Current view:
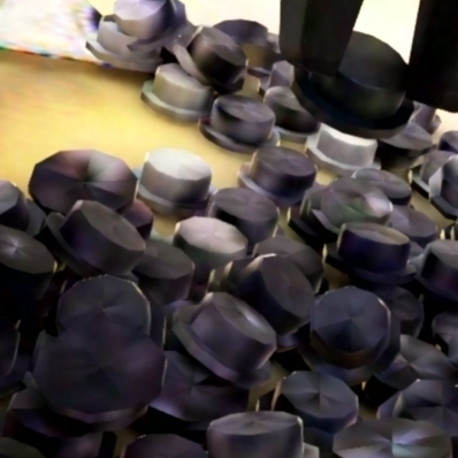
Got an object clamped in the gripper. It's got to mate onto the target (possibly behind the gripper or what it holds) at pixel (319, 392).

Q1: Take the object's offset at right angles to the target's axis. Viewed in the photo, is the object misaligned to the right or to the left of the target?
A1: Left

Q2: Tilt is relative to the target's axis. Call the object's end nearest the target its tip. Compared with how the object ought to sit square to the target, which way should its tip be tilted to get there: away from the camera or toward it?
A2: Toward it

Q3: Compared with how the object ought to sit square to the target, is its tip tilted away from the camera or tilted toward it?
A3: Away from the camera

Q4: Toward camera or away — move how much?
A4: 1.7 mm toward the camera.

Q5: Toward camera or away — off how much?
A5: 1.7 mm away from the camera.

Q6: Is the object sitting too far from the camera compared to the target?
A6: Yes

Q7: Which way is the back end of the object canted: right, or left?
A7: It's canted right.

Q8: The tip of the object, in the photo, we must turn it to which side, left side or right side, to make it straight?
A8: right
